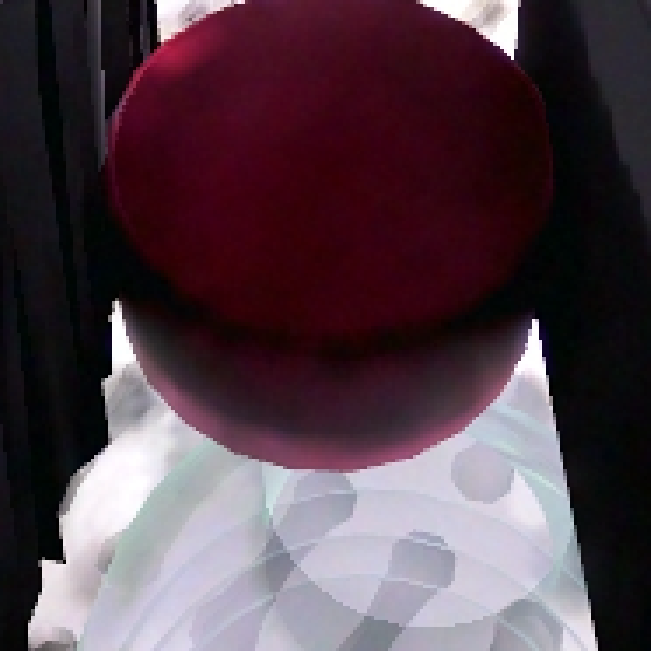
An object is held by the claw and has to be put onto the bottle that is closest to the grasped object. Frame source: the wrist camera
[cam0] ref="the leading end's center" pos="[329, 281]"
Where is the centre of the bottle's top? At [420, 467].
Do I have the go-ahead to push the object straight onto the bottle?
Not yet. Swing the object's top 5.1 deg to the far side, pivoting on its leading end. Shift the object 6.9 mm right and 1.4 mm to the near side. Then guide it straight on.
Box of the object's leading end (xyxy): [121, 122, 534, 479]
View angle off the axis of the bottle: 30.1 deg
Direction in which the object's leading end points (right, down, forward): [-0.02, 0.69, 0.72]
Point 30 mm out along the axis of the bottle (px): [456, 179]
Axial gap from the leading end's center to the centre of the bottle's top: 18.3 mm
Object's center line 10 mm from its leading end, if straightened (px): [332, 171]
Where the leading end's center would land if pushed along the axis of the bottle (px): [324, 440]
